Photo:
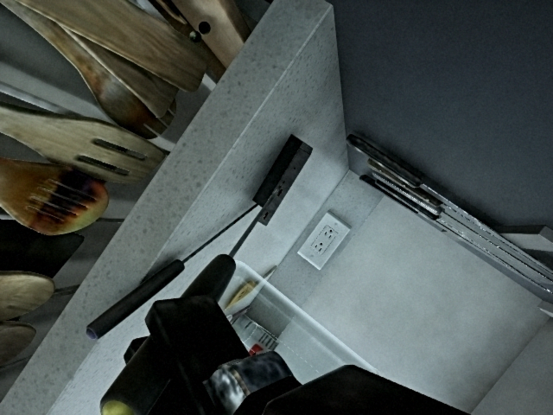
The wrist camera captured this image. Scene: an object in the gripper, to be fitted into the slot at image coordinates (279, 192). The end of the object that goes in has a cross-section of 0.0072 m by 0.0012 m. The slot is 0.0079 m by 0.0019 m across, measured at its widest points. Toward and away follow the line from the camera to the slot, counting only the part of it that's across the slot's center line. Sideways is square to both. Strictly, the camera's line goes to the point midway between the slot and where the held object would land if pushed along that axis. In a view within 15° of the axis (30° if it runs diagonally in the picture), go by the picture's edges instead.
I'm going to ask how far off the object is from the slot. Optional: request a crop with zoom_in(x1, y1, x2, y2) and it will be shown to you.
zoom_in(240, 140, 340, 240)
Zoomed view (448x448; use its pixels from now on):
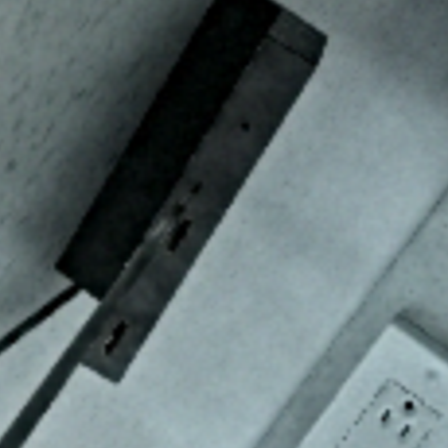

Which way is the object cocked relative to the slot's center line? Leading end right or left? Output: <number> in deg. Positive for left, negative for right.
-2

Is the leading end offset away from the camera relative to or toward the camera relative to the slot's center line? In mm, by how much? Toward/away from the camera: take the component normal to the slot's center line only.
Toward, 10 mm

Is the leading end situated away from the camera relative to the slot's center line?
No

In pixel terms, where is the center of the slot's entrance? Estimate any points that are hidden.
(178, 235)

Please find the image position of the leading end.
(187, 194)

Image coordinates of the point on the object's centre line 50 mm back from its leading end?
(134, 269)

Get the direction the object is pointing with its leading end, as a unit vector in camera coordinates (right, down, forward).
[0.18, -0.30, 0.94]

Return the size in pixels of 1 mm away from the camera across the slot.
4.9

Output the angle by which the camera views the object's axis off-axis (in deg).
17°

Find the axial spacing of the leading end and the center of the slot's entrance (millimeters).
6 mm

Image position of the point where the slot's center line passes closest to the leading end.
(173, 244)

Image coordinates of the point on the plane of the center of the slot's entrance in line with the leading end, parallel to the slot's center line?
(192, 186)

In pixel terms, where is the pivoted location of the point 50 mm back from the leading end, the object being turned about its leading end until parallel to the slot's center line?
(143, 273)

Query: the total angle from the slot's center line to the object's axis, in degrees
2°
